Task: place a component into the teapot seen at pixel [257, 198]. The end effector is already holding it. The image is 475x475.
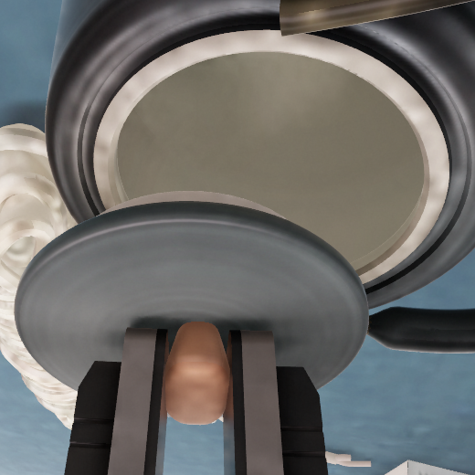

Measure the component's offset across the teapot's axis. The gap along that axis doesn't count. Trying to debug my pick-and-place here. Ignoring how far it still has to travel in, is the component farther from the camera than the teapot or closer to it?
Farther

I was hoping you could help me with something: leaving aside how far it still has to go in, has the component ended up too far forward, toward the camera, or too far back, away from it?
back

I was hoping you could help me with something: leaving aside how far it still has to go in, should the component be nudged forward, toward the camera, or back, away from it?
forward

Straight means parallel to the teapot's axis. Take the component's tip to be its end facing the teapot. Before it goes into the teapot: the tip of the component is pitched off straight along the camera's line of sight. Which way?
Away from the lens

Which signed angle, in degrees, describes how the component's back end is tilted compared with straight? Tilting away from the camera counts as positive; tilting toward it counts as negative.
-2°

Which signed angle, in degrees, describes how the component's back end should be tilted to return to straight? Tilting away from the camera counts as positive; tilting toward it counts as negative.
+2°

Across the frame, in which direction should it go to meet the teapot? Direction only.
right

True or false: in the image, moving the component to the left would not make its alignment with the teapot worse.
False

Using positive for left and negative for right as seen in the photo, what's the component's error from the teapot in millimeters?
+9 mm

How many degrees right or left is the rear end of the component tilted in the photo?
9° right.

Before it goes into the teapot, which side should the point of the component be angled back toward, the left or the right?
It should be angled back toward the right.

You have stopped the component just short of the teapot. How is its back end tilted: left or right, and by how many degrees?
Right, 9°
